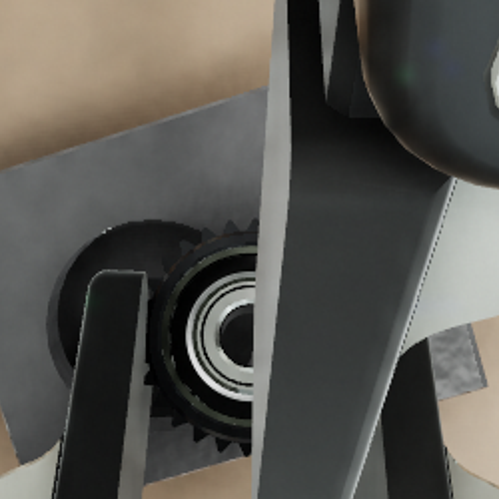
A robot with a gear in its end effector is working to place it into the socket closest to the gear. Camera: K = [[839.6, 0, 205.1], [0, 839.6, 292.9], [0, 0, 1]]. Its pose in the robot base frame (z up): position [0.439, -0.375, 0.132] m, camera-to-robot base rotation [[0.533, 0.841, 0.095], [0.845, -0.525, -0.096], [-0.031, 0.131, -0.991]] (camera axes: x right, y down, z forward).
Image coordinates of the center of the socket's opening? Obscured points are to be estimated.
(153, 327)
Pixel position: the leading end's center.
(248, 341)
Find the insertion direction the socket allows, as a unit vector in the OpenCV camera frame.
[0.03, -0.13, 0.99]
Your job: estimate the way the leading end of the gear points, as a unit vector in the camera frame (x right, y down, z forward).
[0.03, 0.12, 0.99]
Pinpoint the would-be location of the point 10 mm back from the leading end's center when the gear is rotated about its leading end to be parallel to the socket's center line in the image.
(250, 356)
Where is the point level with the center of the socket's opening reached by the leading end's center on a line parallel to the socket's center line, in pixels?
(248, 334)
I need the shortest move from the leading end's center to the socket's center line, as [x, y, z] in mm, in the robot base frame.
[-7.9, -10.7, 0.0]
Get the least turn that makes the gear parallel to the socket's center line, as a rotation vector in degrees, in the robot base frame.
[8, 12, 0]
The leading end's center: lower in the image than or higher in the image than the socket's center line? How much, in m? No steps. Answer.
0.0009 m lower
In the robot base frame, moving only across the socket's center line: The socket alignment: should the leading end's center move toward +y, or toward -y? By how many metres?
0.0107 m -y
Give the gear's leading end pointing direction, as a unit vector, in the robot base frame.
[0.21, -0.13, -0.97]
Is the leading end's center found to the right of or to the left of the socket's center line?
Right
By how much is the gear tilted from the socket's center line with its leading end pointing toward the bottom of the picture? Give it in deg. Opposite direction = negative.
14
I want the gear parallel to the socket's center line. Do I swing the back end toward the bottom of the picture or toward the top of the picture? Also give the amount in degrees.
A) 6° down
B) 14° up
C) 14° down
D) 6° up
C
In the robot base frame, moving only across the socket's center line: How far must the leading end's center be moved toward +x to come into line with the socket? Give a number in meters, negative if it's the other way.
-0.0079
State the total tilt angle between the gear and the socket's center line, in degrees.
14
